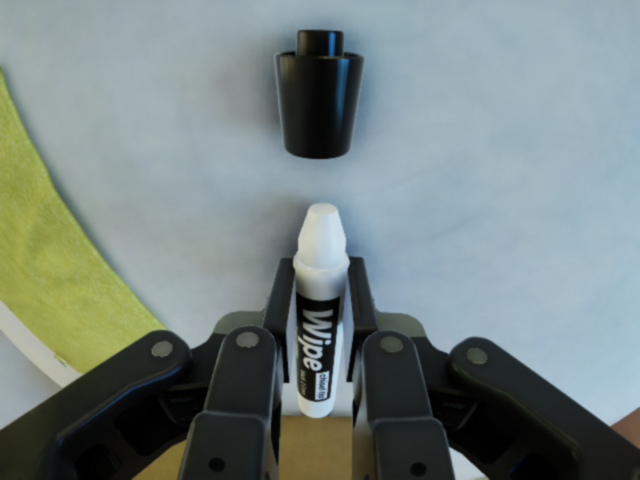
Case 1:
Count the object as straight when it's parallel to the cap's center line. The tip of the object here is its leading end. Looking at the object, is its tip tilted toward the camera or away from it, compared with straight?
away
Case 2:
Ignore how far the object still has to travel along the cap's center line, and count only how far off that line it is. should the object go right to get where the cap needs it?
no
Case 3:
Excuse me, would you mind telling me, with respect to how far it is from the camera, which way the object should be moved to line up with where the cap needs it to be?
Nearer the camera
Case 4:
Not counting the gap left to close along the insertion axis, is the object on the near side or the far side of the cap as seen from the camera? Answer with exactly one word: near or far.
far
